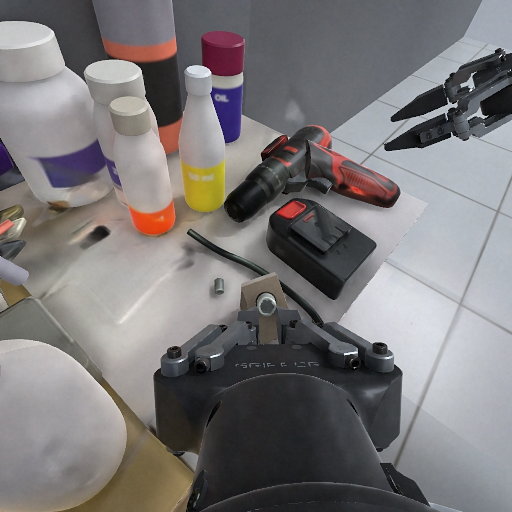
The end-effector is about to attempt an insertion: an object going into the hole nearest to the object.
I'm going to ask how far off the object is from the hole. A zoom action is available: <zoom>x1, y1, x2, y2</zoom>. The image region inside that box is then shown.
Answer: <zoom>210, 260, 310, 360</zoom>
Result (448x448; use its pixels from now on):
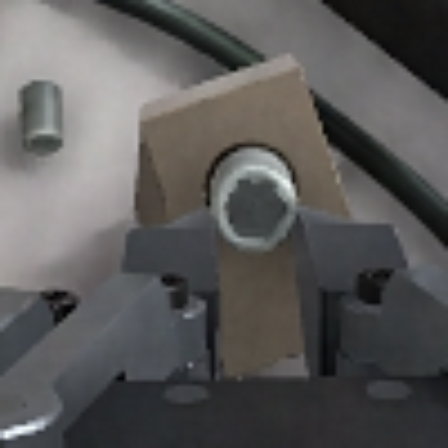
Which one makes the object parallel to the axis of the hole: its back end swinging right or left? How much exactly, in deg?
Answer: 1.1 degrees right
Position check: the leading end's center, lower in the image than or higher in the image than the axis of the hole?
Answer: Higher
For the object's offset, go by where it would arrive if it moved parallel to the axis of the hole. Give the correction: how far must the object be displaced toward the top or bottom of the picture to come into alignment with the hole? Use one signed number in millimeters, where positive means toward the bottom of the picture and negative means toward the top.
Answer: +2 mm
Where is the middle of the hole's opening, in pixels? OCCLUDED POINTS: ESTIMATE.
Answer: [251, 188]
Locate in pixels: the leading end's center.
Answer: [251, 187]
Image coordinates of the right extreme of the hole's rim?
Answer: [298, 188]
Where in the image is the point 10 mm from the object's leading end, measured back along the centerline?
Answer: [253, 200]
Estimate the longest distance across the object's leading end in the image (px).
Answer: 81
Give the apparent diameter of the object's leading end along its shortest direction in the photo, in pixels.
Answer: 79
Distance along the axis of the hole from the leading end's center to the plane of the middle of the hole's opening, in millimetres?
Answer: Hard to tell from nearly end-on: probably 0 to 19 mm. A side view would help.
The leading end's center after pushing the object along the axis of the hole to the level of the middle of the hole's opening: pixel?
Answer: [249, 179]
